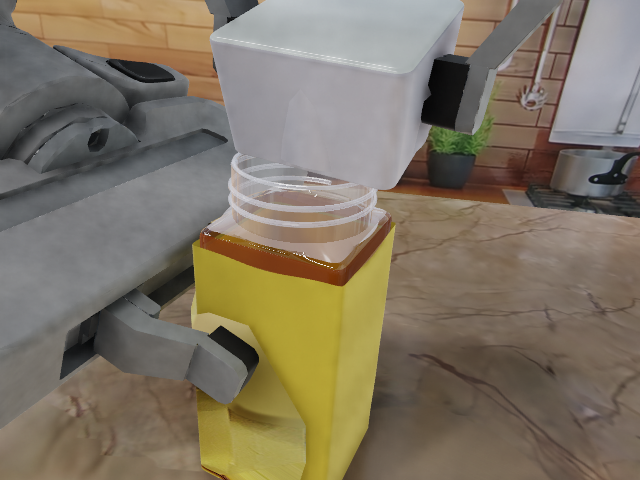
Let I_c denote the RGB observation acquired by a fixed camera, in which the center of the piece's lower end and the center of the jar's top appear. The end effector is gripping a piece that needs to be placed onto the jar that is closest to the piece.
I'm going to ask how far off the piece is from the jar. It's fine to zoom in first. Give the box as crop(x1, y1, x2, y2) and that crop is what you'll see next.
crop(140, 0, 490, 350)
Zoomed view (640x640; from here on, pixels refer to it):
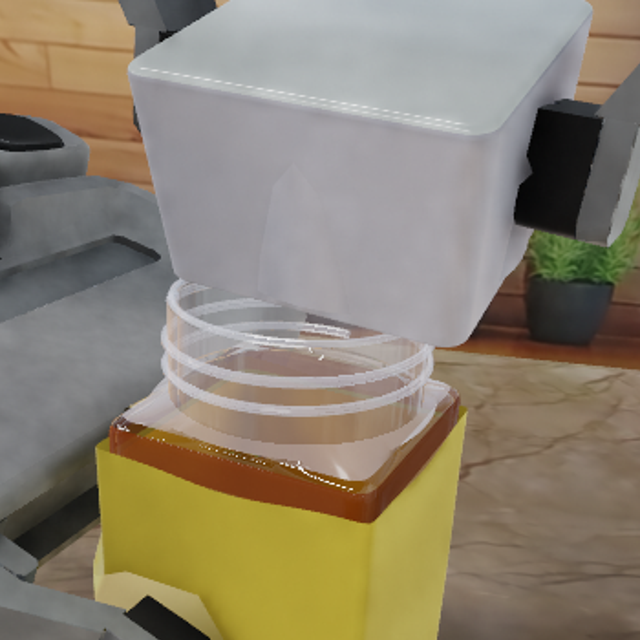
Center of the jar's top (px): [301, 295]
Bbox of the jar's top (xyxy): [167, 259, 433, 341]
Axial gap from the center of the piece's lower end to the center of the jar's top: 12.1 mm

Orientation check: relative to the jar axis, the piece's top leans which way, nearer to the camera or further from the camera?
Nearer

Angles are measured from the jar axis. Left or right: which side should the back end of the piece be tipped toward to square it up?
Right

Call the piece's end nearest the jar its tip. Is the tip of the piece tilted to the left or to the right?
The tip is tilted to the right.
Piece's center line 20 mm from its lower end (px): [371, 124]
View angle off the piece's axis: 60 degrees
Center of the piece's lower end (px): [369, 235]
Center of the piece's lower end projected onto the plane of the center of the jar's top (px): [364, 303]
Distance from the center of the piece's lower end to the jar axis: 11.7 mm
